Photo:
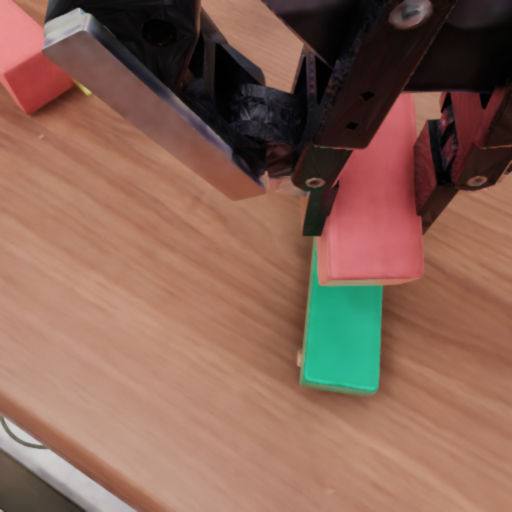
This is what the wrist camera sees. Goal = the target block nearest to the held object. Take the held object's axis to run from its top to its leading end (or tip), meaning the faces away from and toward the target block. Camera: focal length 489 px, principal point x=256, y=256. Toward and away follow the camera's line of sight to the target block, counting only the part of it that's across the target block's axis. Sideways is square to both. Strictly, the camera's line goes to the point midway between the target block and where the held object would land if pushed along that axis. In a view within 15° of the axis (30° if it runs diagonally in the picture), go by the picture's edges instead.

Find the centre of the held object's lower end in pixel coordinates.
x=354, y=203
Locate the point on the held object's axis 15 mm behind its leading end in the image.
x=362, y=193
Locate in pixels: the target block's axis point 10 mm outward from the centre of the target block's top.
x=353, y=264
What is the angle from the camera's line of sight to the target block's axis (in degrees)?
24.9
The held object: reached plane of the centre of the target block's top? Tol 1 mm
no
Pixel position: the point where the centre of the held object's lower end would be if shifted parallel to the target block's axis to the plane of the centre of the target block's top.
x=339, y=240
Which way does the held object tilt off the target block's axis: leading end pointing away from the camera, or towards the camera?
away
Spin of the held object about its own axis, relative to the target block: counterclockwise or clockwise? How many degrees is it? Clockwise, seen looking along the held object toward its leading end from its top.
8.6 degrees counterclockwise
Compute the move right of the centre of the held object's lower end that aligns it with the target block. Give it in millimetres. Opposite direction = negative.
9
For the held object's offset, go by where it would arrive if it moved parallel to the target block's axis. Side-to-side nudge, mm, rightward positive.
9 mm
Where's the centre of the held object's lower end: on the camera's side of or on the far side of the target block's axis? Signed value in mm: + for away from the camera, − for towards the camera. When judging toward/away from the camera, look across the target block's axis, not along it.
13
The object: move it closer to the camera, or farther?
Closer
